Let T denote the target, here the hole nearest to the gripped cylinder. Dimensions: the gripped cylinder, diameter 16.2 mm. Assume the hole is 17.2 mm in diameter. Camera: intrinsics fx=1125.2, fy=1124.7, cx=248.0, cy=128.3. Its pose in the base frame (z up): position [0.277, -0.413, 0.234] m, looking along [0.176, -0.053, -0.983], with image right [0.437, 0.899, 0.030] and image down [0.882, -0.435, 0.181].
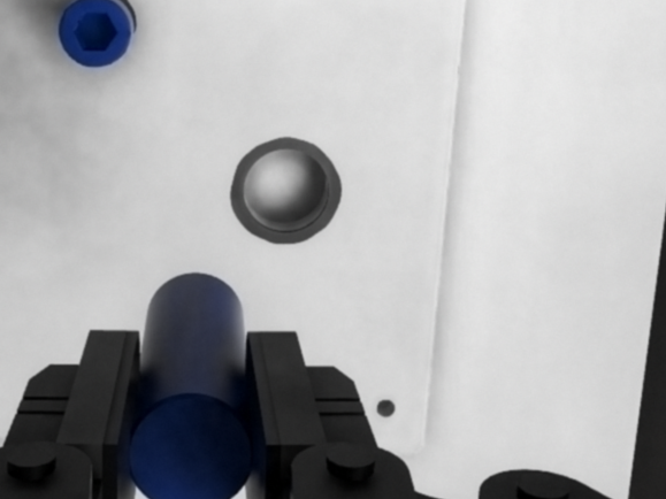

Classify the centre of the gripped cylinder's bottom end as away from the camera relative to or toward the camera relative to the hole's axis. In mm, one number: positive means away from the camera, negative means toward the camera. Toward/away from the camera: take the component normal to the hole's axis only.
11.0
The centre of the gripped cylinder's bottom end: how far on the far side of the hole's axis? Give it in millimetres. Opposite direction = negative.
11.0
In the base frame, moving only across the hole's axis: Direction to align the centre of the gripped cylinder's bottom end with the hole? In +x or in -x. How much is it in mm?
-x, 3.6 mm
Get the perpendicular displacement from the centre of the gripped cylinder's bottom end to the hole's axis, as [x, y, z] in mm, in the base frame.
[-3.6, 21.4, 0.0]
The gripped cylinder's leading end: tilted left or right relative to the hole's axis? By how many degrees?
0 degrees
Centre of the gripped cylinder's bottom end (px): (195, 318)
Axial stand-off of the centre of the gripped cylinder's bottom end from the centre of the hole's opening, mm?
Hard to tell from nearly end-on: roughly 18 to 41 mm. A look from the side would help.
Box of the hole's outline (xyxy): [243, 149, 328, 232]
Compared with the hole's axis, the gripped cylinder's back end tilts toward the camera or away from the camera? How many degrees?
0 degrees
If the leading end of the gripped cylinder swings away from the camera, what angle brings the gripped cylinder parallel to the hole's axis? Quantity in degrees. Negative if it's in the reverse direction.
0
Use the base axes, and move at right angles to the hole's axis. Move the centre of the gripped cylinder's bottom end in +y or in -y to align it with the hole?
+y
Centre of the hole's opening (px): (286, 191)
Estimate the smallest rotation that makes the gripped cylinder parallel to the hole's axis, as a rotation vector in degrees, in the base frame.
[0, 0, 0]
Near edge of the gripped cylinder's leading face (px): (190, 272)
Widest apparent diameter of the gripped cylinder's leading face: 97 px
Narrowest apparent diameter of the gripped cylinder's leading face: 91 px
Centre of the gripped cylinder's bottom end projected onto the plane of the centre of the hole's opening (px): (198, 252)
